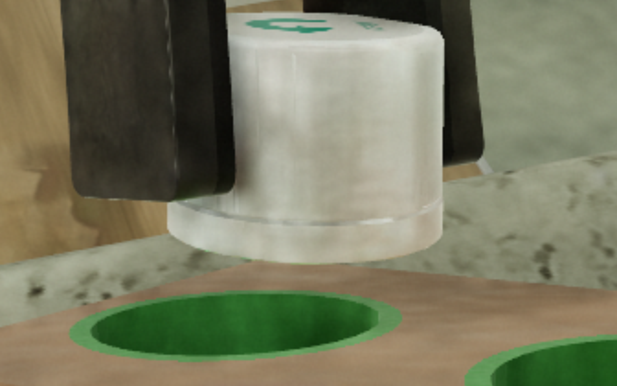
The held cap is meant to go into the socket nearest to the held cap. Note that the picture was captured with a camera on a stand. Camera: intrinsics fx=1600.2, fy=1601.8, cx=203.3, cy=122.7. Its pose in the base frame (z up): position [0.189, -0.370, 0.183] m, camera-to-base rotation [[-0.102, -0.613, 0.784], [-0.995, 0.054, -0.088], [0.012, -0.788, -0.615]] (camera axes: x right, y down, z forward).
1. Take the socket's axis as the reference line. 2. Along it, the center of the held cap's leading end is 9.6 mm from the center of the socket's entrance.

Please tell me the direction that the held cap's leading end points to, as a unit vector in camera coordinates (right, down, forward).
[-0.02, 0.98, 0.18]

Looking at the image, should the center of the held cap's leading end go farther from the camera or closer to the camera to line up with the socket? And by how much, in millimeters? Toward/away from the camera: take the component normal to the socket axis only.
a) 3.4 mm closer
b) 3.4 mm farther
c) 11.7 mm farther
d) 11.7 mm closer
a

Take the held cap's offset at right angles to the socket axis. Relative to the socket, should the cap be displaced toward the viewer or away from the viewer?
Toward the viewer

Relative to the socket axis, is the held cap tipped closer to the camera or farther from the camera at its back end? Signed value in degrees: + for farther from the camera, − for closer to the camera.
-5

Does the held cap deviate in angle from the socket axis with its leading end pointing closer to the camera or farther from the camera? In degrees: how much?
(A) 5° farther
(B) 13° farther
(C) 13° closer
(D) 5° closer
A

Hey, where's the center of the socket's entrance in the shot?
[235, 322]

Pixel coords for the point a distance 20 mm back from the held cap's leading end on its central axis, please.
[309, 52]

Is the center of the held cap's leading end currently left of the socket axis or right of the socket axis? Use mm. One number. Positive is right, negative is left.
8.1

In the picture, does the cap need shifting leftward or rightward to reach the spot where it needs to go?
It needs shifting leftward.

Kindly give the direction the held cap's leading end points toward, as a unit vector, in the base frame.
[-0.46, 0.05, -0.89]

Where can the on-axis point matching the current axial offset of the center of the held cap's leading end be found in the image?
[231, 236]

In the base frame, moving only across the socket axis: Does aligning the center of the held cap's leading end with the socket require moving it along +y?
yes

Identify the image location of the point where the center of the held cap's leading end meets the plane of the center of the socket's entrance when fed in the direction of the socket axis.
[307, 312]

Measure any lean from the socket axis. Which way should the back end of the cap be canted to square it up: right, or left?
It should be canted left.

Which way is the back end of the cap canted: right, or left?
It's canted right.

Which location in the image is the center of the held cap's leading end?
[304, 228]

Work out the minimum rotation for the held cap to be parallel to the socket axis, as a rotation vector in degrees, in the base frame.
[-3, 6, 2]

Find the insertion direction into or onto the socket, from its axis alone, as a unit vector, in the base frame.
[-0.55, 0.00, -0.84]
